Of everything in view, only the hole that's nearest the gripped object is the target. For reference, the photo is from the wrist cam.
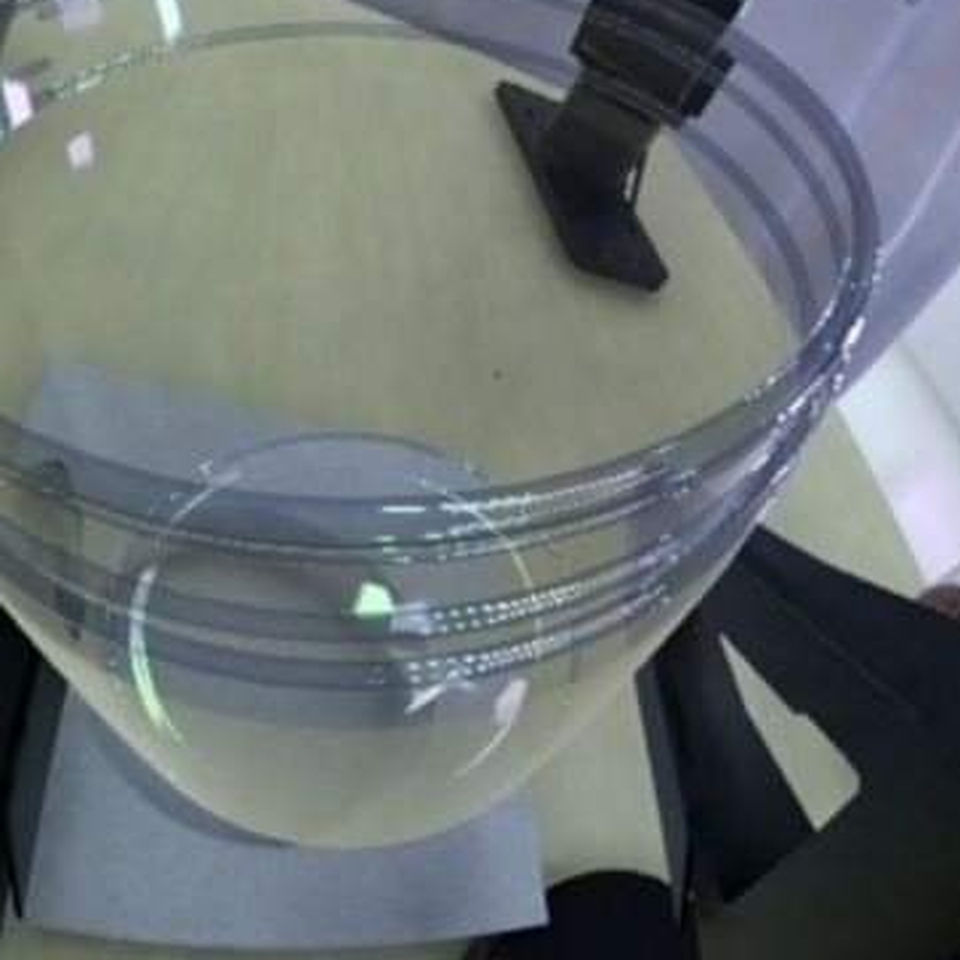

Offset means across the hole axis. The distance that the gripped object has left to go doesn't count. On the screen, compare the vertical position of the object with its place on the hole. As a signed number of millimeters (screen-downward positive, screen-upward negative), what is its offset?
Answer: +4.8 mm

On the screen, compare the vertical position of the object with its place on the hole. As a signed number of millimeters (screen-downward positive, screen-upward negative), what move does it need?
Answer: -4.8 mm

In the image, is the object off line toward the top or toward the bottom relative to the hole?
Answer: Toward the bottom

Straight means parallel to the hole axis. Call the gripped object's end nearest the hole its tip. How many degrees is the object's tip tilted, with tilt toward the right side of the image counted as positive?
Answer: 22°

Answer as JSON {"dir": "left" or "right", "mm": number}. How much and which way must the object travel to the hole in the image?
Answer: {"dir": "left", "mm": 1.1}

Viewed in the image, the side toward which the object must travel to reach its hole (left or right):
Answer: Left
